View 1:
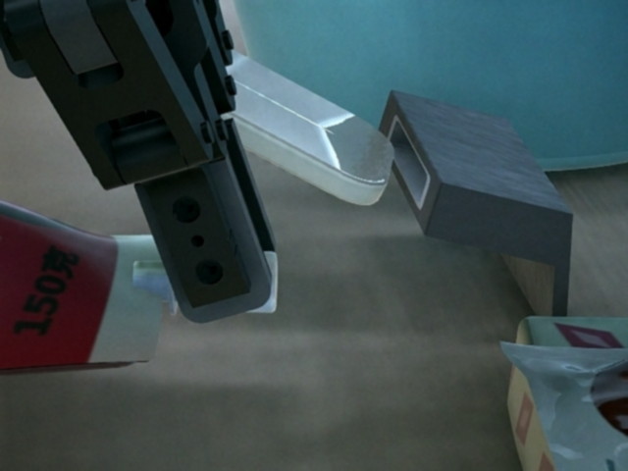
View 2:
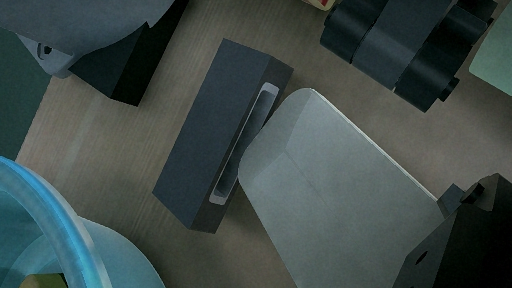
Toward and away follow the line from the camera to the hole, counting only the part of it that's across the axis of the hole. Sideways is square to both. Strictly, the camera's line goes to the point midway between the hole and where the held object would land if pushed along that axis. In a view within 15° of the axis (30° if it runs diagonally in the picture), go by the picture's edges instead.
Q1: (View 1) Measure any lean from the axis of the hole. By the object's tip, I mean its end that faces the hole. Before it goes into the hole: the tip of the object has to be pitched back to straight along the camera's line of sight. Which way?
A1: Away from the lens

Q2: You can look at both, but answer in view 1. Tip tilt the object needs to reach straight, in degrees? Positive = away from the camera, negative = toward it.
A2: +9°

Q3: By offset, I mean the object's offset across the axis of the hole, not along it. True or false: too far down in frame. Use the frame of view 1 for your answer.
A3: True

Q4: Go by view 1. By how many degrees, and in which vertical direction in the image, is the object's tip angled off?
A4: 15° down

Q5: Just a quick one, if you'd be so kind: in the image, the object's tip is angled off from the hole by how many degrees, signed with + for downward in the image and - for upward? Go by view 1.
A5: +15°

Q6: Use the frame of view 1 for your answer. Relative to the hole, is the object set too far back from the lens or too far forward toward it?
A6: Too far forward toward the lens, 11.1 mm.
